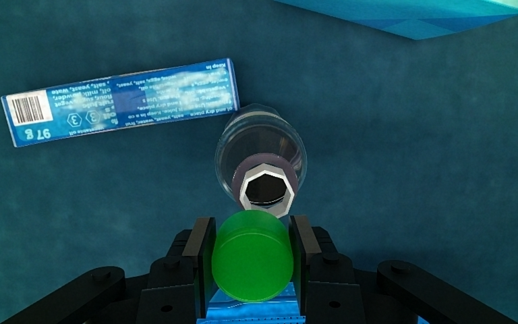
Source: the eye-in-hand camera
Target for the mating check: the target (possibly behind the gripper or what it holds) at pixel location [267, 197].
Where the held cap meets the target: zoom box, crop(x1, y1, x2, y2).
crop(130, 100, 330, 300)
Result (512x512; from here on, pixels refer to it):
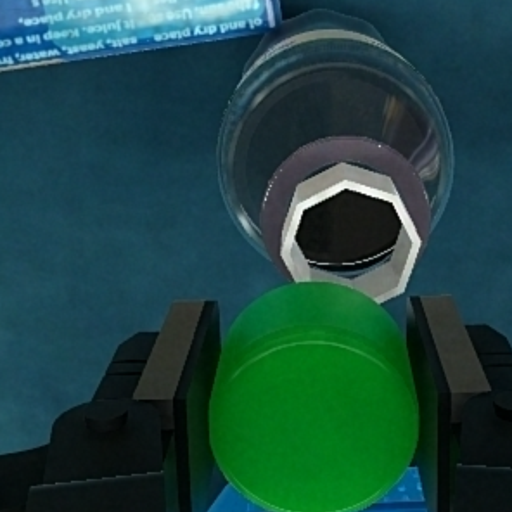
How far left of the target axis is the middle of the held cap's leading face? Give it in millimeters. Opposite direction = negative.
+8.2
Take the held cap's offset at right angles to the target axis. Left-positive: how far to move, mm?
-8.2 mm
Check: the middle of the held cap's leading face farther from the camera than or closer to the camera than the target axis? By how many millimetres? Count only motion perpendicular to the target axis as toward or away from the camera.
Farther, 13.0 mm
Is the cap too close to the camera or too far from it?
Too far
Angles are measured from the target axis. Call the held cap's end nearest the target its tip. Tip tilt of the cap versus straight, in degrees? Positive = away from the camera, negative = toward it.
-2.2°
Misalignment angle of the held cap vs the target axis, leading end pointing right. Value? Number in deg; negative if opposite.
+1.4
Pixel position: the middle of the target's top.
(351, 248)
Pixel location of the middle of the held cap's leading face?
(314, 370)
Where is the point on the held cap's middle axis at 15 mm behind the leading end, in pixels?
(313, 416)
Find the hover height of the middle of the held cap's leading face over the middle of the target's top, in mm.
22.1 mm
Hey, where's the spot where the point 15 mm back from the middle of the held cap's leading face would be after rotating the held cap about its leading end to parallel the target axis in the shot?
(316, 412)
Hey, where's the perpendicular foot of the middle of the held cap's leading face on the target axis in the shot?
(358, 288)
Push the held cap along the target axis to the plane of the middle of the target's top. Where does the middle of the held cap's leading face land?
(312, 321)
